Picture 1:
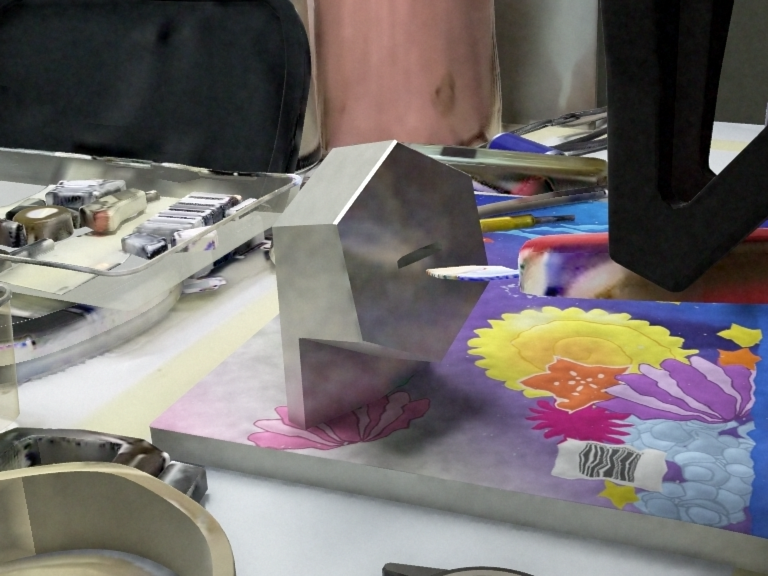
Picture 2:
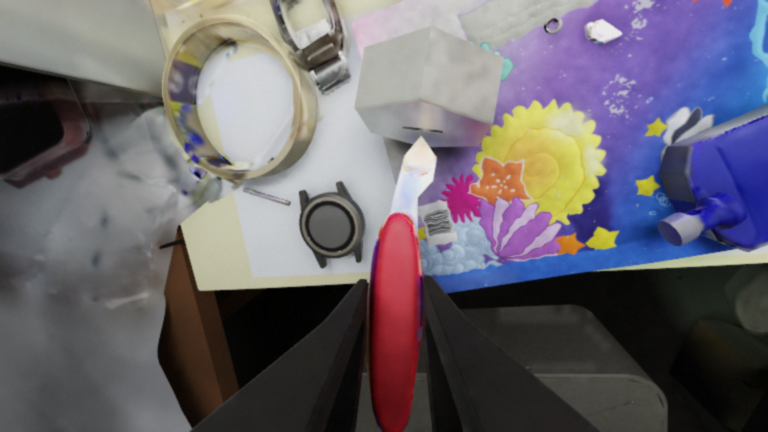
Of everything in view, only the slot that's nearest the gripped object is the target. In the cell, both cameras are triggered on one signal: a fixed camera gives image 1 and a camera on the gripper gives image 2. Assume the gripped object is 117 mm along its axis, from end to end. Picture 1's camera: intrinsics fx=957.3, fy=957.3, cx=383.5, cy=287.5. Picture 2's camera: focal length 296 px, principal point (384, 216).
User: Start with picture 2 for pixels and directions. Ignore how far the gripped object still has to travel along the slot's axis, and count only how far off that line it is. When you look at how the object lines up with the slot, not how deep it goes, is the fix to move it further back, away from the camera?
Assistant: No
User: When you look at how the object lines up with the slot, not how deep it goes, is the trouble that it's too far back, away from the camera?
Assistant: Yes
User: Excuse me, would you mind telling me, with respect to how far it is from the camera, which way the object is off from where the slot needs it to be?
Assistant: Too far from the camera
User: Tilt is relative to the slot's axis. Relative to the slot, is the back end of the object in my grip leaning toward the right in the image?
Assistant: Yes
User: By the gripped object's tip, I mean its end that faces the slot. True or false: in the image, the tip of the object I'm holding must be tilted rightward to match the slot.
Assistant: True
